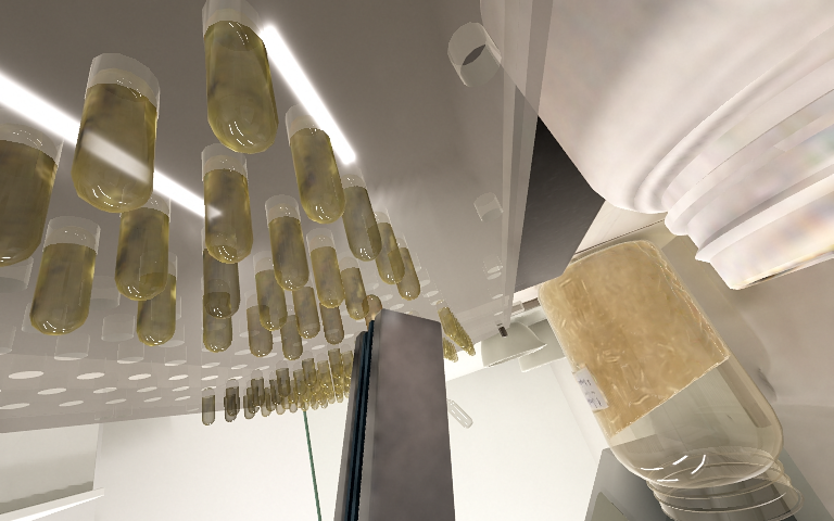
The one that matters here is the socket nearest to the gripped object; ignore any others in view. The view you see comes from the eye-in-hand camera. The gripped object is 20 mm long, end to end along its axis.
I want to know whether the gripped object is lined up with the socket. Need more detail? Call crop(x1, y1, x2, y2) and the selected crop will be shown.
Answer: crop(310, 240, 420, 350)
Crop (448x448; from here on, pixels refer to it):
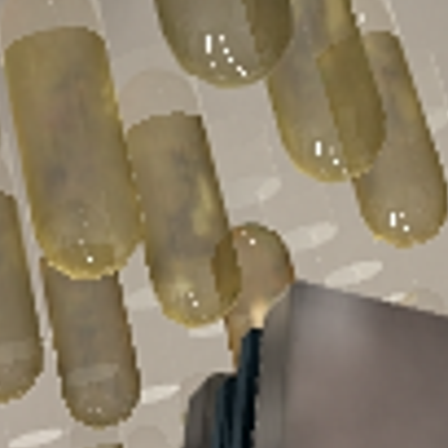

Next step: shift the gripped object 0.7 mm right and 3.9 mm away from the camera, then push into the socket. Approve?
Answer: Not yet. Swing the gripped object's tail end 5 degrees away from the camera, pivoting on its leading end. Then make that move, and guide it straight in.

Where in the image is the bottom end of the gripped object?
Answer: [243, 227]

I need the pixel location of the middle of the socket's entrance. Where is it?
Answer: [243, 192]

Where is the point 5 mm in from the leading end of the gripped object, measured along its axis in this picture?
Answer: [257, 285]

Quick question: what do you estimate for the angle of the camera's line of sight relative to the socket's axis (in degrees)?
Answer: 68

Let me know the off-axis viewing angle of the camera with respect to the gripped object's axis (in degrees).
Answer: 65

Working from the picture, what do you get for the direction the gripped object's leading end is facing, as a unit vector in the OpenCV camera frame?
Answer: [-0.29, -0.83, 0.48]

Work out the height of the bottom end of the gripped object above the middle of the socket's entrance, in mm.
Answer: 4.4

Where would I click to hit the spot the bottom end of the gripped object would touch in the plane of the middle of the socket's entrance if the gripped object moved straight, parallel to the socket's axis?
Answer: [230, 177]

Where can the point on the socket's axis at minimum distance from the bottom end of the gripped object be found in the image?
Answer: [255, 241]
